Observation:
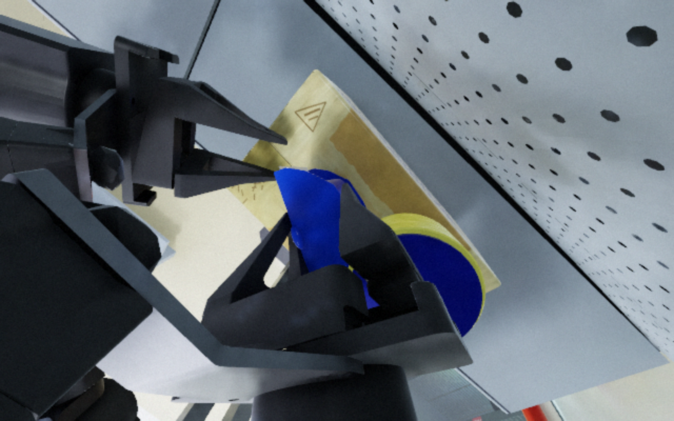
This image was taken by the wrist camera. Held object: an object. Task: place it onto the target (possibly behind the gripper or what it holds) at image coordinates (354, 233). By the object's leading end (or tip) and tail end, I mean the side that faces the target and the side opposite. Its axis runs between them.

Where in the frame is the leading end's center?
(353, 242)
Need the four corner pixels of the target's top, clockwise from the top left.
(316, 69), (502, 286), (380, 343), (222, 186)
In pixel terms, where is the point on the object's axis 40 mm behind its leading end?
(344, 259)
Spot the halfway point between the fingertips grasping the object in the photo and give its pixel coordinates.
(319, 204)
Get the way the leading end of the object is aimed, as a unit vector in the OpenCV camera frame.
[0.22, -0.18, 0.96]
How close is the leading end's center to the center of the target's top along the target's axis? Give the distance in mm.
17.7 mm
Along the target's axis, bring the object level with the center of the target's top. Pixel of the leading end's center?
(355, 233)
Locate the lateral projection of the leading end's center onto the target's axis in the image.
(352, 242)
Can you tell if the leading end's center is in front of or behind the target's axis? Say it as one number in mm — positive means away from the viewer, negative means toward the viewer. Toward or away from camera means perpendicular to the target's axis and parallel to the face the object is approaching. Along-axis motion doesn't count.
0.1
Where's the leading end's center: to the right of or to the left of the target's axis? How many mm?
Right, 0.9 mm
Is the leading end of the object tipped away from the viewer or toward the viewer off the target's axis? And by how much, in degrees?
Away, 9 deg
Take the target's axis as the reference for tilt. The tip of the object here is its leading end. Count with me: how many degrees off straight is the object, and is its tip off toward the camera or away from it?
9 degrees, away from the camera.
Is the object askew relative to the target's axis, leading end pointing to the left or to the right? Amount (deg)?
Right, 4 deg
